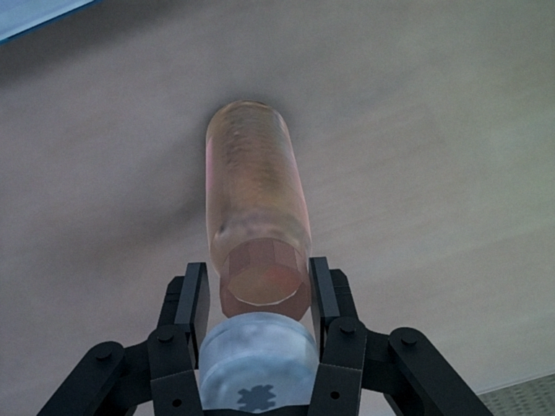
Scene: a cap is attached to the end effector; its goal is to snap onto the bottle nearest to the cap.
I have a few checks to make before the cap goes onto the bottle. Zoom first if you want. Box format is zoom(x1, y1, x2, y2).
zoom(140, 176, 380, 416)
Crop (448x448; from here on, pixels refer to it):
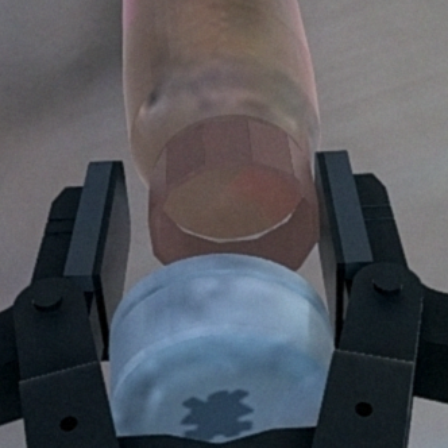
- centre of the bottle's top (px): (235, 230)
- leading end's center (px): (221, 335)
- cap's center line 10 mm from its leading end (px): (222, 379)
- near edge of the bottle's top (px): (232, 159)
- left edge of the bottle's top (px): (147, 235)
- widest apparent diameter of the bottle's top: 173 px
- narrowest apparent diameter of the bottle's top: 131 px
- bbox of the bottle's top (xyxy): [147, 160, 320, 293]
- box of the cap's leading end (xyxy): [110, 253, 330, 408]
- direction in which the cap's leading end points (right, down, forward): [-0.06, -0.51, 0.86]
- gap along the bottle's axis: 20.6 mm
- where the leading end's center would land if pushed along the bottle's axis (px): (218, 258)
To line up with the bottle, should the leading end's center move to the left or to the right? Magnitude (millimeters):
3.7 mm right
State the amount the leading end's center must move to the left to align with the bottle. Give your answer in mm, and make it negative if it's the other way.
-3.7
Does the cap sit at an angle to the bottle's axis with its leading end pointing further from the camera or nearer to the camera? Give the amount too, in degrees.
0°
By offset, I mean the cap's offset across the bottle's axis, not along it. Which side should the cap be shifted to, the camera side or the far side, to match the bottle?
The camera side, 7.2 mm.
